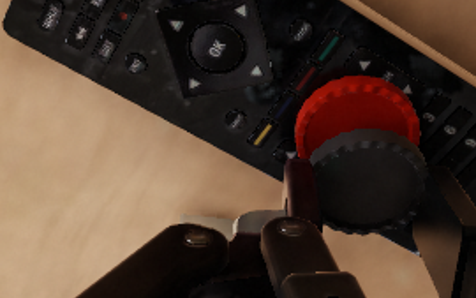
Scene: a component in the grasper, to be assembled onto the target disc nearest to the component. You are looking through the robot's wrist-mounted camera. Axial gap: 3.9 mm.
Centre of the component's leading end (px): (363,176)
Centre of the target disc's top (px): (357,140)
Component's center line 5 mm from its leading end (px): (365,188)
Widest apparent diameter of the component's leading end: 124 px
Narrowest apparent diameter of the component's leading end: 92 px
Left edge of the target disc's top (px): (297,153)
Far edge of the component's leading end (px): (373,218)
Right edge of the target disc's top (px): (420,126)
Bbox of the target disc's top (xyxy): [295, 85, 420, 189]
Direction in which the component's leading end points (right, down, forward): [0.05, -0.60, 0.80]
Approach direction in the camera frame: [0.05, -0.53, 0.85]
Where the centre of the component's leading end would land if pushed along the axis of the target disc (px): (361,167)
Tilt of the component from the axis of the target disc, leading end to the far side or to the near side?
Near side
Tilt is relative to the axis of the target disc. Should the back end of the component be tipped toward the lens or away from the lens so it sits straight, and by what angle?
Toward the lens, 5°
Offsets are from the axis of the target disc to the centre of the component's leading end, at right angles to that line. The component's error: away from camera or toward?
Away from the camera.
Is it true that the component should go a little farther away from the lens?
No
